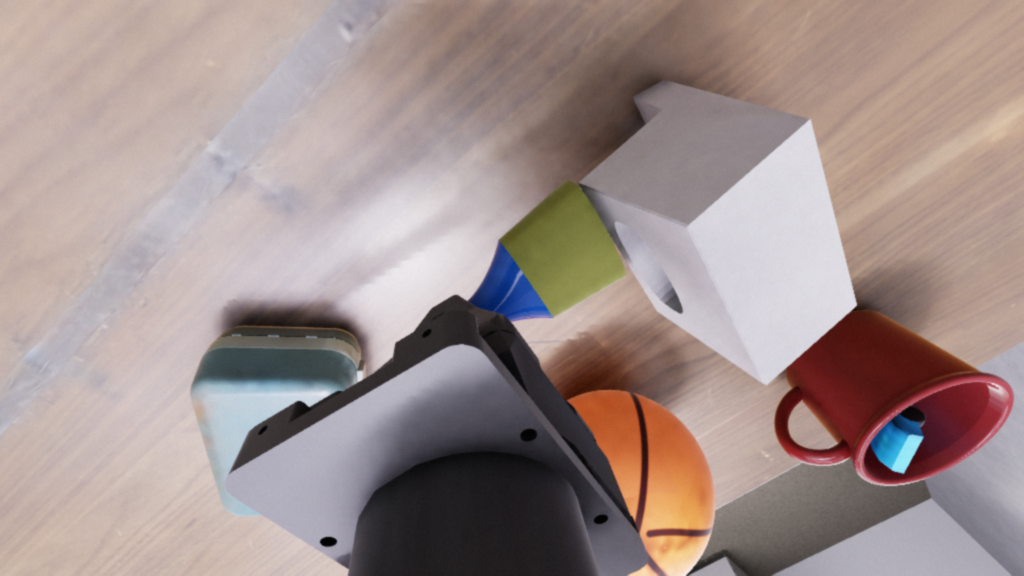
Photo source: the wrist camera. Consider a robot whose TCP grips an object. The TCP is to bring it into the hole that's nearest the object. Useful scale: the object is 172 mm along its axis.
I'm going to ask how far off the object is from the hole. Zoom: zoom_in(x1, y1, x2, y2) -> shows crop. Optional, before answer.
zoom_in(470, 50, 760, 340)
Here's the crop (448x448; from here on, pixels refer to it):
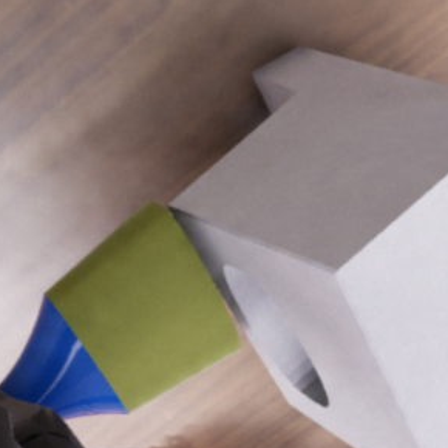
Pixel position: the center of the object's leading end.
(195, 278)
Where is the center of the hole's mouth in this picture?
(277, 339)
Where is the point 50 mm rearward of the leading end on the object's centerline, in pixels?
(55, 381)
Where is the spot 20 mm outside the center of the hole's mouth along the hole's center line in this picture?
(223, 386)
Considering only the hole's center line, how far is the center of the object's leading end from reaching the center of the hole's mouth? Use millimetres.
4.5 mm
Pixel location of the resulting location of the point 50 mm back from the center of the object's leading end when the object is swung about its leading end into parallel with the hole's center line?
(64, 393)
